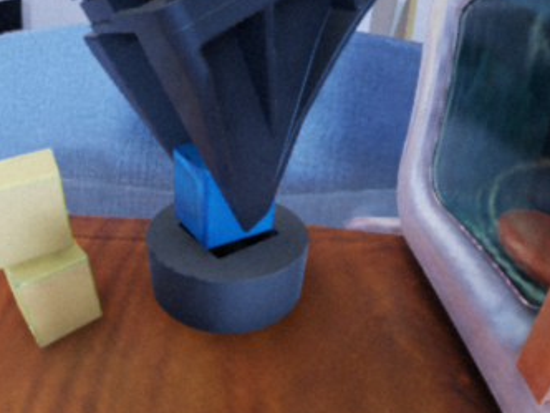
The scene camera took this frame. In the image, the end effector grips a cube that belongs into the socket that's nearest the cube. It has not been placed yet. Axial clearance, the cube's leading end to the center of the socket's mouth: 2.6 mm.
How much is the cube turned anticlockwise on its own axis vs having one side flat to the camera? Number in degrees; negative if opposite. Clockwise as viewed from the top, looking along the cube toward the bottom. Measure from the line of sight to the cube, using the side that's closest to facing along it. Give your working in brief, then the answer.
Across its bottom, its midline runs from (188, 231) to (253, 213)
Square to the camera, that would run from (185, 221) to (259, 222)
So it's rolled about 30° anticlockwise
Final answer: 30

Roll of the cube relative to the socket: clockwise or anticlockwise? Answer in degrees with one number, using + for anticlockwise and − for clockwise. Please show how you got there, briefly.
Across its bottom, its midline runs from (188, 231) to (253, 213)
Matched to the socket, that would run from (190, 233) to (250, 211)
So it's rolled about 6° clockwise
Final answer: -6

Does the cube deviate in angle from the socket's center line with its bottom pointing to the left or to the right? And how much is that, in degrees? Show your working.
Bottom at (222, 222)
10 mm back along its center line: (222, 199)
If it were straight, that would be at (222, 199)
The difference has a component of 0.1 px to the left
At about 2.61 px/mm, that's 0.1 / 2.61 = 0.0 mm
Its top leans asin(0.0 / 10) = 0° that way
Final answer: 0°

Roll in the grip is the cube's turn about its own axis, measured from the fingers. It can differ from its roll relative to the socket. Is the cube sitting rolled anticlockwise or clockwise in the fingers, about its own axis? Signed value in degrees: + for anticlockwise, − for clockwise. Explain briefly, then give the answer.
Across its bottom, its midline runs from (188, 231) to (253, 213)
Square in the fingers, that would run from (190, 233) to (251, 212)
So it's rolled about 5° clockwise
Final answer: -5

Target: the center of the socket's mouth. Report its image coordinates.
(227, 228)

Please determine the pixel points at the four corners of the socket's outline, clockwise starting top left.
(176, 223), (235, 204), (280, 233), (218, 259)

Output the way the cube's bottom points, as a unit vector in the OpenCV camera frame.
[-0.07, 0.86, 0.50]

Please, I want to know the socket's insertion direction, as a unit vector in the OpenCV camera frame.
[-0.07, 0.86, 0.50]

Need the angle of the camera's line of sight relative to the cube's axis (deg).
59°

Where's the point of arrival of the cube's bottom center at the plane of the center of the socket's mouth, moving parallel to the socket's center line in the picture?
(222, 227)

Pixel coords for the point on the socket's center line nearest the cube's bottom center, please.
(227, 222)
